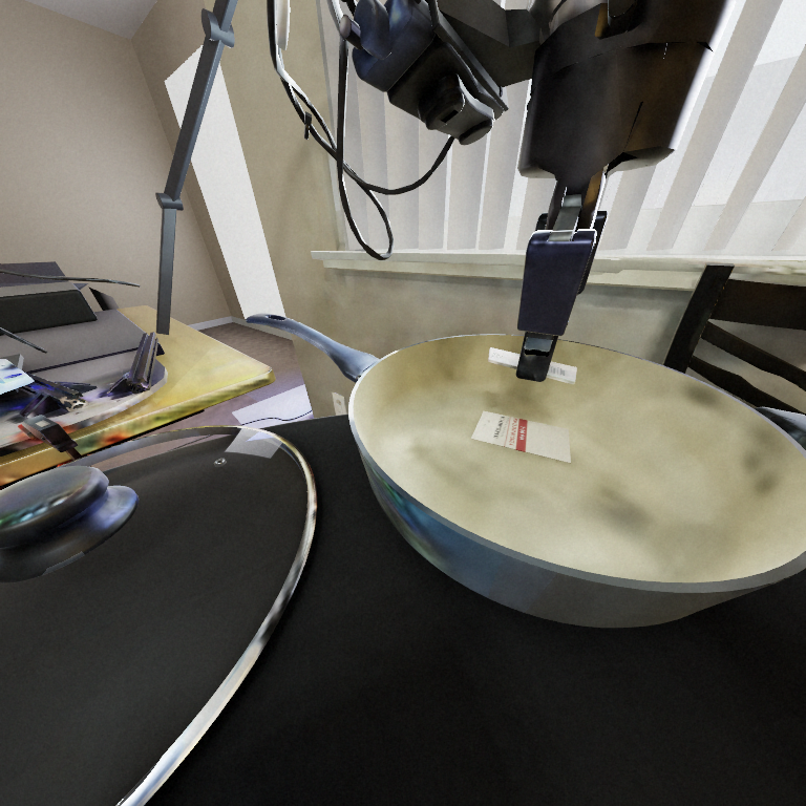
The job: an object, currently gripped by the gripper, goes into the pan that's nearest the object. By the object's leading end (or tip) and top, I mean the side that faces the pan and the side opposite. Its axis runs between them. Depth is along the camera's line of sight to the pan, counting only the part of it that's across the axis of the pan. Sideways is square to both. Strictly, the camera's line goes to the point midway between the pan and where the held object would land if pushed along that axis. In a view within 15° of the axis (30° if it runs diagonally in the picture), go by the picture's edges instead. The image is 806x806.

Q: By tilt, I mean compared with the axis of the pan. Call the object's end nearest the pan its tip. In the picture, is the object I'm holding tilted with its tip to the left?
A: Yes

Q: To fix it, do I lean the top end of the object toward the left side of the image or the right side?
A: Left side

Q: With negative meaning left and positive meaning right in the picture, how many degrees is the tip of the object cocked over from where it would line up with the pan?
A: -5°

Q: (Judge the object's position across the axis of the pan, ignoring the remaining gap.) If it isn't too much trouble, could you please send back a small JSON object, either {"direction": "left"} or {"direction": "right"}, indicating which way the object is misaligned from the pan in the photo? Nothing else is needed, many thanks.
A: {"direction": "left"}

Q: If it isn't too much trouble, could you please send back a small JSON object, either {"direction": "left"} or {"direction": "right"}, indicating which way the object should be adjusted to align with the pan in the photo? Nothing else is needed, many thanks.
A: {"direction": "right"}

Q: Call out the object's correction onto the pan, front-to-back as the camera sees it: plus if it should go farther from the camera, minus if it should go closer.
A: -28.3 mm

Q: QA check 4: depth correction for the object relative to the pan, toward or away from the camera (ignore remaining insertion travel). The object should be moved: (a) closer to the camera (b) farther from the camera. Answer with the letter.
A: a
